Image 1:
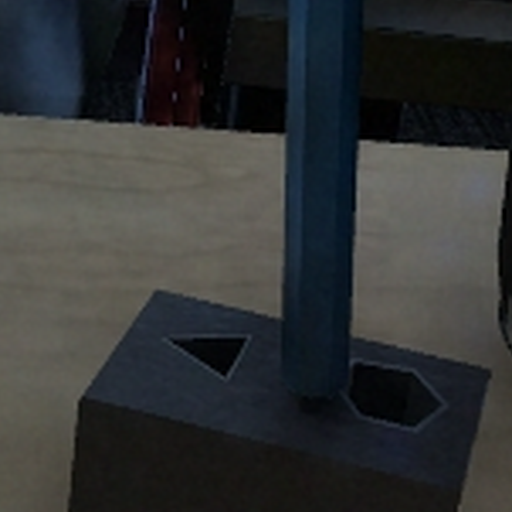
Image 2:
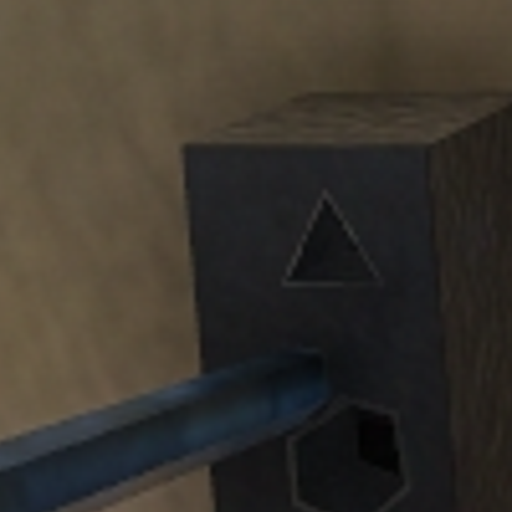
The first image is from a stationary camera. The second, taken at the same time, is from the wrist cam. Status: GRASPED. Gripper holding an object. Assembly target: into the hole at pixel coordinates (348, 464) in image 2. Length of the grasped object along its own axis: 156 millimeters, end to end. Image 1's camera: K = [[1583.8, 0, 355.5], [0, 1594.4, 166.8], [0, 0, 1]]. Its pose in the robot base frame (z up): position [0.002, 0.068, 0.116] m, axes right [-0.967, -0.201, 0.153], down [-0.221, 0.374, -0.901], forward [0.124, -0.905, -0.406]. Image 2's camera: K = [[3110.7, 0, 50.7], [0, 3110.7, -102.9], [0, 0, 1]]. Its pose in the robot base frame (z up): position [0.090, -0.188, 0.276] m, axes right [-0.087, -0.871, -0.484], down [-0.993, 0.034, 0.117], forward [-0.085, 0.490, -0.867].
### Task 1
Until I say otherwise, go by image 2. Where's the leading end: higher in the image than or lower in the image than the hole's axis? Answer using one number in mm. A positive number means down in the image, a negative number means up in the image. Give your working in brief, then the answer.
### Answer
Leading end at (298,384), hole at (348,464)
Gap along the axis ≈ 1.0 mm
Pushed straight in, it lands at (303,382)
Its miss has a component of 75.6 px up in the image
Scale that way ≈ 10.85 px/mm
Offset = 75.6 / 10.85 = 7.0 mm
So: -7.0

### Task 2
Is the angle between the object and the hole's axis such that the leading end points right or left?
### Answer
left

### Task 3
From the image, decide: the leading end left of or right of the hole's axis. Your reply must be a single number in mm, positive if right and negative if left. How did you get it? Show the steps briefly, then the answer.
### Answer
Leading end at (298,384), hole at (348,464)
Gap along the axis ≈ 1.0 mm
Pushed straight in, it lands at (303,382)
Its miss has a component of 47.2 px left
Scale that way ≈ 10.41 px/mm
Offset = 47.2 / 10.41 = 4.5 mm
So: -4.5

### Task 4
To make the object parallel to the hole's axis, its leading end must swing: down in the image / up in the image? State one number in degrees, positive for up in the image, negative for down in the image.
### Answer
+9
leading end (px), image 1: (314,386)
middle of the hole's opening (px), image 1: (389,393)
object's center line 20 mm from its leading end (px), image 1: (320,197)
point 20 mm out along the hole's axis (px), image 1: (421,222)
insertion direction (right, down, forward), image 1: [-0.15, 0.90, 0.41]
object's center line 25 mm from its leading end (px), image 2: (209,418)
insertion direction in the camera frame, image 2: [0.48, -0.12, 0.87]
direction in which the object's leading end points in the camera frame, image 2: [0.37, 0.04, 0.93]
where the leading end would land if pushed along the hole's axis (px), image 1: (312,395)

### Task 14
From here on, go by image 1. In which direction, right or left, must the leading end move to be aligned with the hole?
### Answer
right

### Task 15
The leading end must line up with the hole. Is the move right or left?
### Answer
right

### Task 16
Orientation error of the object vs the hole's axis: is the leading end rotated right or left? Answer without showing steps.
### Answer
right

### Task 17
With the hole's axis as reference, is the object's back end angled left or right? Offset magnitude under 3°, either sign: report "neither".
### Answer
left
